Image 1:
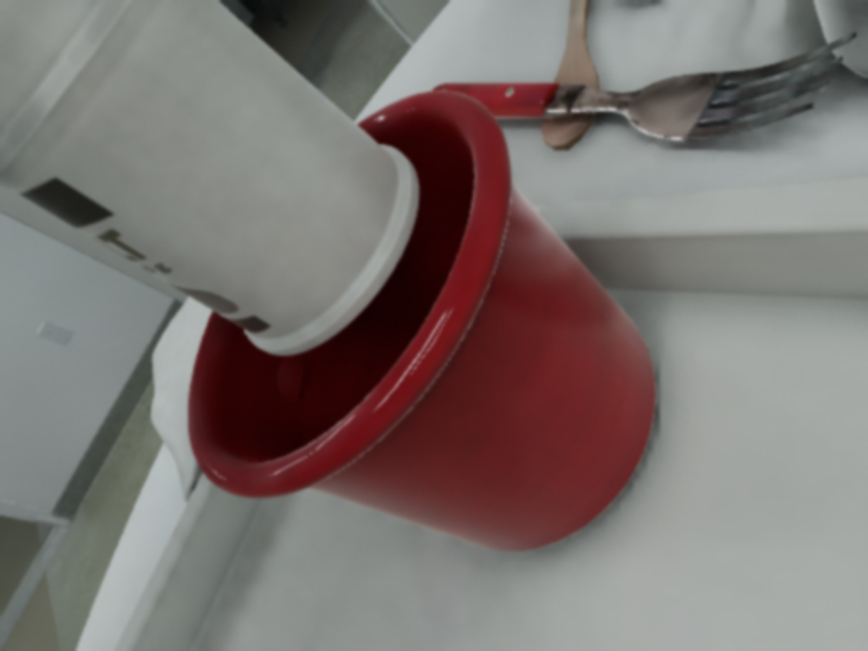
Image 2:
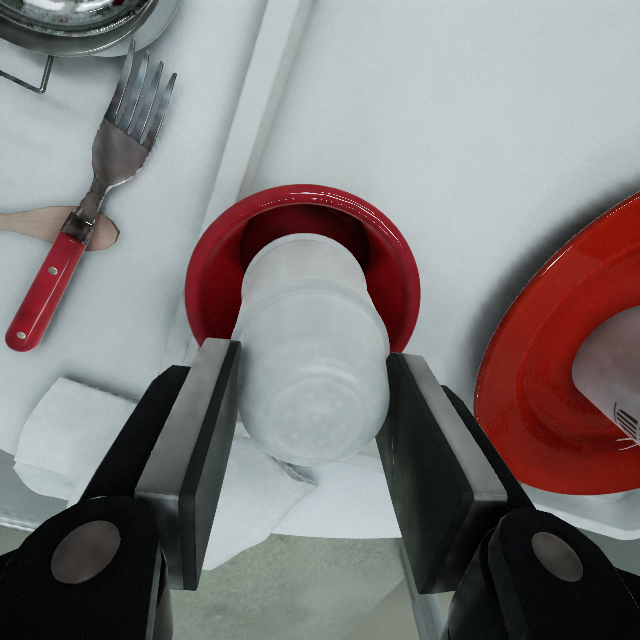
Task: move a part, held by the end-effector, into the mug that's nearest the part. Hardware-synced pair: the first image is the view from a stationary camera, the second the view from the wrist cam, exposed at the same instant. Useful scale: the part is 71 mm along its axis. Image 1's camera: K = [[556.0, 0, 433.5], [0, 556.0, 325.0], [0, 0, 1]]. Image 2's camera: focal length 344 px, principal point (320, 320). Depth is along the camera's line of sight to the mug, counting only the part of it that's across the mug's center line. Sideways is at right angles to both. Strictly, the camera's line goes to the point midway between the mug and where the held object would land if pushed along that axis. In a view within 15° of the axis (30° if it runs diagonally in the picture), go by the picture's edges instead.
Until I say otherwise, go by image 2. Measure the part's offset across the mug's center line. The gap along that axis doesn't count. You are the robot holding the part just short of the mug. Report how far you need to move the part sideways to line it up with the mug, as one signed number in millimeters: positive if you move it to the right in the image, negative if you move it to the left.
-1 mm
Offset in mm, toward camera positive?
7 mm
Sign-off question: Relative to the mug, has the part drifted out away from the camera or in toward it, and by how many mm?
In toward the camera, 7 mm
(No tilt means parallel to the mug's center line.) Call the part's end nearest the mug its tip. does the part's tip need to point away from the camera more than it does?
no
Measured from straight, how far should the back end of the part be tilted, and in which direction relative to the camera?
4°, away from the camera
